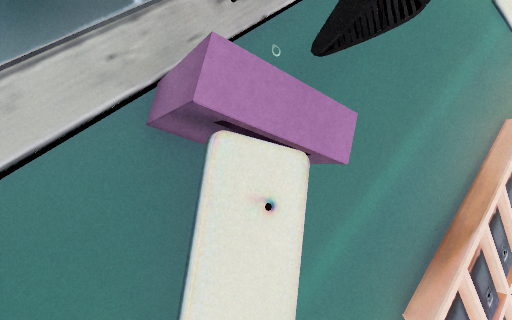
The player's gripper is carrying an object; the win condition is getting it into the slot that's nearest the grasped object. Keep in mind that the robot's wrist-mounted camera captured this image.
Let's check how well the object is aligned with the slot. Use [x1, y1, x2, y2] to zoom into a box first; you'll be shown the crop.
[140, 30, 430, 320]
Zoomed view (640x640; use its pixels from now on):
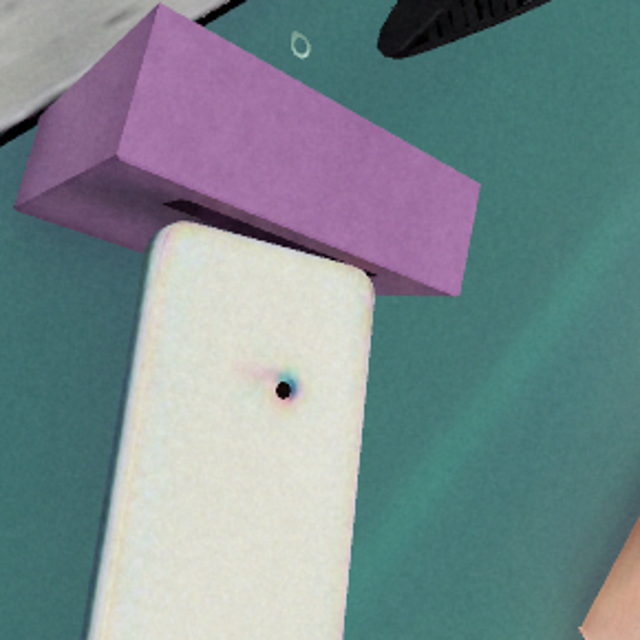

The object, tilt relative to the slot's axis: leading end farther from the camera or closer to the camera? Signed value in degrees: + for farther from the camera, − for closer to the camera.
+2

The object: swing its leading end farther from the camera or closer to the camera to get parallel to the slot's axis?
Closer

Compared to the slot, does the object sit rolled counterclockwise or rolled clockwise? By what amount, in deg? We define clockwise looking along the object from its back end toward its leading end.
Counterclockwise, 4°

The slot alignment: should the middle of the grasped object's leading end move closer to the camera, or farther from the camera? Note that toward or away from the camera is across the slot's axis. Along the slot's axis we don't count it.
Farther

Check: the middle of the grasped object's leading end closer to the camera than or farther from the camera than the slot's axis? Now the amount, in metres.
Closer, 0.008 m

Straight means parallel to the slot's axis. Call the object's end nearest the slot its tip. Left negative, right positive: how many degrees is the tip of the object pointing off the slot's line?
-6°

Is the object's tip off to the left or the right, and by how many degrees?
The left, 6°

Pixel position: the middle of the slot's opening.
[279, 242]

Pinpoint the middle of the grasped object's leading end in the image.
[272, 247]

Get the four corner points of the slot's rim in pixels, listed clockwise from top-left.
[161, 204], [183, 198], [381, 276], [352, 277]

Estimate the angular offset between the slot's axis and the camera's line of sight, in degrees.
77°

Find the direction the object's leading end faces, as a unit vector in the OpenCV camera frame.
[0.13, -0.97, 0.18]

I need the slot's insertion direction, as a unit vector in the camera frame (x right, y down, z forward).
[0.23, -0.96, 0.15]

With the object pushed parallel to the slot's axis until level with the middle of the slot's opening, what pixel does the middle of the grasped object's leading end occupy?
[275, 233]

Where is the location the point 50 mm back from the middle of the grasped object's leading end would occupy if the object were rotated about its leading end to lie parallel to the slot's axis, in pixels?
[212, 499]
